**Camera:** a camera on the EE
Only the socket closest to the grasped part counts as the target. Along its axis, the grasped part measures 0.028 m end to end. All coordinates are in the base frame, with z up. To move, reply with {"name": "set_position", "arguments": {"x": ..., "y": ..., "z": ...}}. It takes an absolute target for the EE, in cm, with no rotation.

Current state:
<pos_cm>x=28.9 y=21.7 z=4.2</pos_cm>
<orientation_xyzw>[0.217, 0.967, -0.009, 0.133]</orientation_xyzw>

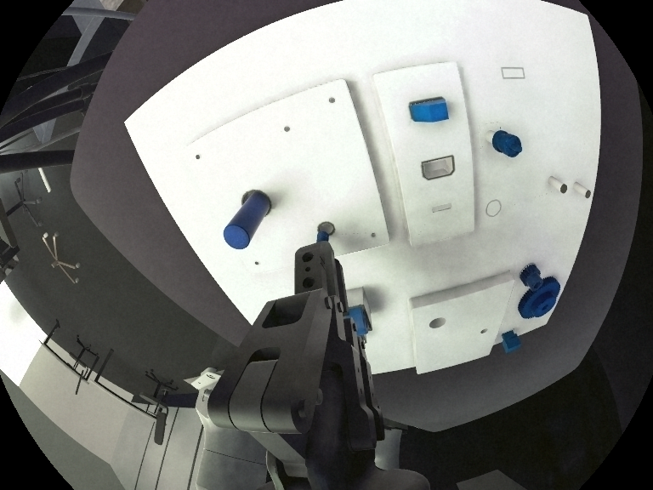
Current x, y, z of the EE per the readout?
x=28.9 y=21.7 z=4.2
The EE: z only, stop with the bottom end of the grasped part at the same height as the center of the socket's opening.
{"name": "set_position", "arguments": {"x": 28.9, "y": 21.7, "z": 4.0}}
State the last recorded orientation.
[0.217, 0.967, -0.009, 0.133]
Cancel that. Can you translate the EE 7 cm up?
{"name": "set_position", "arguments": {"x": 28.9, "y": 21.7, "z": 11.2}}
